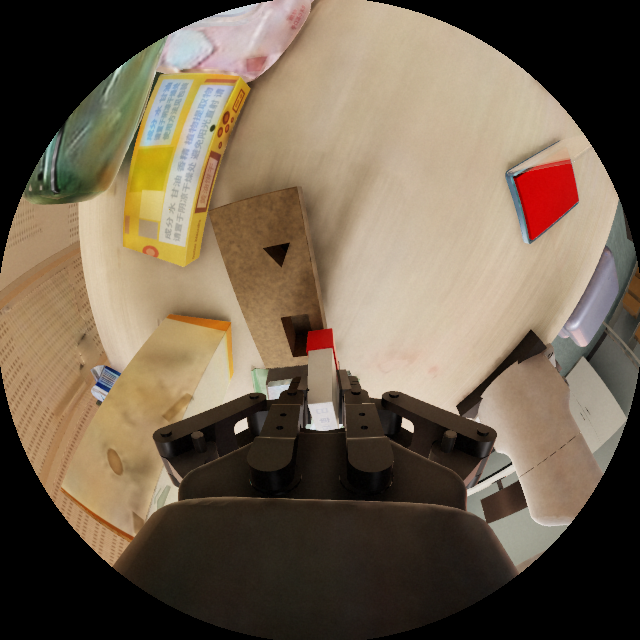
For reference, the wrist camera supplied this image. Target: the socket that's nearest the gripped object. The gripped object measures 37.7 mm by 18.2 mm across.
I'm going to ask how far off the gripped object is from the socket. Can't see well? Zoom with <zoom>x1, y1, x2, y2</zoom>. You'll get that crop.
<zoom>200, 280, 390, 470</zoom>
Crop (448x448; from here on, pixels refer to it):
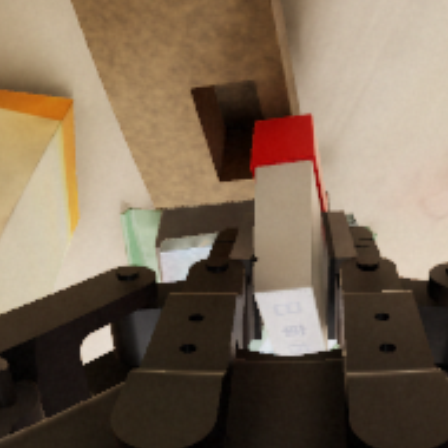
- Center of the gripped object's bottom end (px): [292, 164]
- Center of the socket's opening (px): [235, 135]
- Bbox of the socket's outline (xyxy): [189, 79, 276, 182]
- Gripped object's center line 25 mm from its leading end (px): [293, 217]
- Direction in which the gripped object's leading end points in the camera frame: [0.01, -0.50, 0.86]
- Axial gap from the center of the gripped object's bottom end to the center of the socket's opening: 3.7 mm
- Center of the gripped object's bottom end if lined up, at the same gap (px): [234, 142]
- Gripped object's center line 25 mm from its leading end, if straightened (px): [294, 221]
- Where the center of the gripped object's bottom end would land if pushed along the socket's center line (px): [292, 157]
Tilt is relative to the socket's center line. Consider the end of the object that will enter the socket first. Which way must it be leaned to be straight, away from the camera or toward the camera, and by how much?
Toward the camera, 4°
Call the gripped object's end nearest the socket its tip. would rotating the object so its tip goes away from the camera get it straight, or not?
no
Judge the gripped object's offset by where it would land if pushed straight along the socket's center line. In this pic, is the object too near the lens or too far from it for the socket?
Too far
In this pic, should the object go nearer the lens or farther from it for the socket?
Nearer
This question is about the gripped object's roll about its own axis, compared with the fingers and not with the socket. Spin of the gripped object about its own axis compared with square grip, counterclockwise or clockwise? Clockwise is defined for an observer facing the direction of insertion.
Counterclockwise
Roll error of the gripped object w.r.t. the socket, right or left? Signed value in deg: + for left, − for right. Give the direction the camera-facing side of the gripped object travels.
1
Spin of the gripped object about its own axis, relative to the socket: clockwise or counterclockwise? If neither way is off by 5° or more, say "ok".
ok
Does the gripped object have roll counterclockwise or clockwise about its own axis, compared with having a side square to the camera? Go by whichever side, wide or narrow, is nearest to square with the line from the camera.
Counterclockwise
